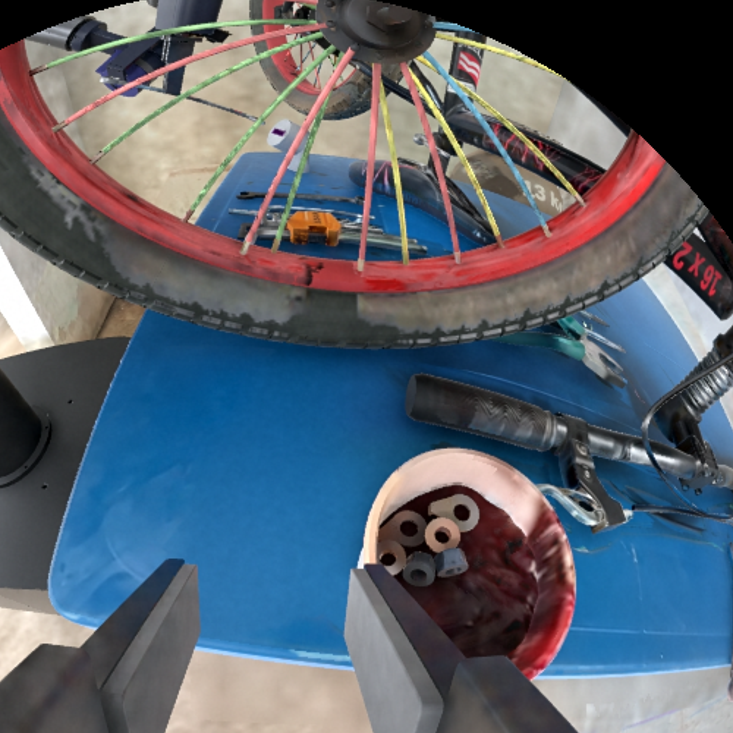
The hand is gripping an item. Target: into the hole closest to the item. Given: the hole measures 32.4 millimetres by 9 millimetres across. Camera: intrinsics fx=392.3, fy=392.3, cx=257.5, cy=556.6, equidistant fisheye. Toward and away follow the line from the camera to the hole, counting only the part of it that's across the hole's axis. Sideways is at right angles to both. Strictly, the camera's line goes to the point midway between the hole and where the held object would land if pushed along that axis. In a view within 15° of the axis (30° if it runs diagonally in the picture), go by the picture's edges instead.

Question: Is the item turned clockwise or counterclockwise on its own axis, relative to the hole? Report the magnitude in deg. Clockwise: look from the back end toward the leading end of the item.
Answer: Hard to tell from this view: probably between 20 deg clockwise and 19 deg counterclockwise. A closer look or another angle would help.

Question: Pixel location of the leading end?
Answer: (263, 122)

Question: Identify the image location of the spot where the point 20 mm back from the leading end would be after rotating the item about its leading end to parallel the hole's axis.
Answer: (251, 117)

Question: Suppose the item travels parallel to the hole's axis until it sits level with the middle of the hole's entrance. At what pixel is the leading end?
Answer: (279, 130)

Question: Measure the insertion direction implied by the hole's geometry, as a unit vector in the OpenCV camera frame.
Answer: [0.80, -0.16, 0.58]

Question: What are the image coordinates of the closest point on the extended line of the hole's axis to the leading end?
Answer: (261, 124)

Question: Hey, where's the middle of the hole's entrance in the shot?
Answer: (278, 132)

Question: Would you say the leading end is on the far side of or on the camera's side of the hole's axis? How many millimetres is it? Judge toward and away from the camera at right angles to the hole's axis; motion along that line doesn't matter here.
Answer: Hard to tell from this view: probably between 10 mm to the camera's side and 11 mm to the far side. I'd look again from closer, or from another side.

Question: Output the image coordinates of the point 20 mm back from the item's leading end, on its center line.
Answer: (251, 117)

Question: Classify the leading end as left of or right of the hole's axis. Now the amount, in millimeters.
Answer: Unclear from this view: probably between 1 mm left and 9 mm right. I'd look again from closer, or from another side.
